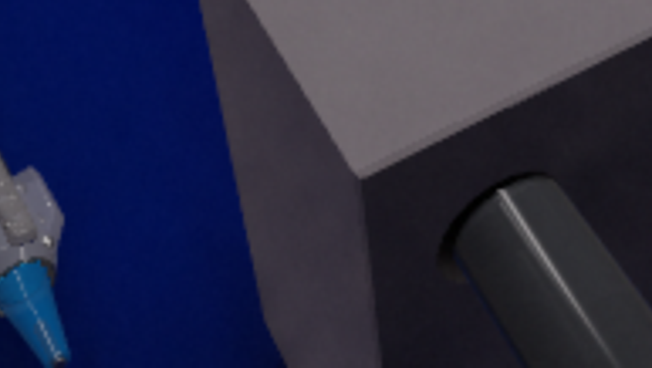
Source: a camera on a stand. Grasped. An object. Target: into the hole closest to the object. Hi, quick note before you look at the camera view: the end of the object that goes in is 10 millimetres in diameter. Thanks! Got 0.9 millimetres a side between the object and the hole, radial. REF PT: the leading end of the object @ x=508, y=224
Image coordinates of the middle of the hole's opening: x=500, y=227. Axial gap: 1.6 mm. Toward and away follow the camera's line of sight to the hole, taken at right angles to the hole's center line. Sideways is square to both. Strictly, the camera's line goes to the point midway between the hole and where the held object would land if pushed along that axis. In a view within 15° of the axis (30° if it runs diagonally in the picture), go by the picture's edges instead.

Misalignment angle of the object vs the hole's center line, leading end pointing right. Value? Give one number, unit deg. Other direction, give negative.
1
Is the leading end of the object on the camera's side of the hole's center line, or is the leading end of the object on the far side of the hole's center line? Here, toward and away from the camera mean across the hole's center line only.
Camera's side
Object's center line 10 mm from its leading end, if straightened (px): x=581, y=327
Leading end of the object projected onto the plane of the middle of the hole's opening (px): x=497, y=209
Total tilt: 1°
